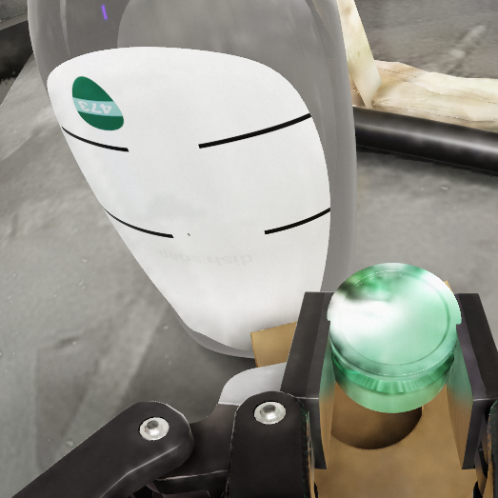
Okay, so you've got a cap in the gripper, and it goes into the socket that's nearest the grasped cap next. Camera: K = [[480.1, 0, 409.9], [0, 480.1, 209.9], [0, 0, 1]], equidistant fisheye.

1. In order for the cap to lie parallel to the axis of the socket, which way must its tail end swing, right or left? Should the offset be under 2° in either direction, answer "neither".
neither
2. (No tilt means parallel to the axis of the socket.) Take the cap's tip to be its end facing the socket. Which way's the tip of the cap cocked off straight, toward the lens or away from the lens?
Toward
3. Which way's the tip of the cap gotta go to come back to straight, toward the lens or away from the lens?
Away
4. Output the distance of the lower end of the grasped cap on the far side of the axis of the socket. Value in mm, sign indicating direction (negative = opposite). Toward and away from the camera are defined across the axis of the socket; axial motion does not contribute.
0.4
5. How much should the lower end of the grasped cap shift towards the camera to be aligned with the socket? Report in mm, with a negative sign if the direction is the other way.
0.4
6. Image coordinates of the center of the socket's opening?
[369, 397]
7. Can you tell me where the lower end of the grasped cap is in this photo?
[391, 357]
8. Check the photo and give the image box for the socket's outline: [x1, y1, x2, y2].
[315, 349, 424, 449]
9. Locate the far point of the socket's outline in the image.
[367, 349]
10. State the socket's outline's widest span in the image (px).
109
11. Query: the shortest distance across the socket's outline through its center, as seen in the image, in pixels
100
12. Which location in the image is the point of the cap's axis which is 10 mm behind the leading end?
[392, 337]
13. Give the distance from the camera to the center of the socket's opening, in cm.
14.8 cm
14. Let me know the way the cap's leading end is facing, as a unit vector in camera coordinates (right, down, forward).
[-0.05, 0.70, 0.71]
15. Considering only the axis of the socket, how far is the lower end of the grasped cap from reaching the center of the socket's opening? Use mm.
28.6 mm
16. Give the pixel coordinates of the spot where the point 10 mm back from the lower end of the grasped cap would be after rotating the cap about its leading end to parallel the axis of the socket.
[391, 339]
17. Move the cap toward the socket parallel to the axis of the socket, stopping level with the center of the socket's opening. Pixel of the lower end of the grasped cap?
[390, 395]
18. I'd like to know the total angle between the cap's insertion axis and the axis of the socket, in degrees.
3
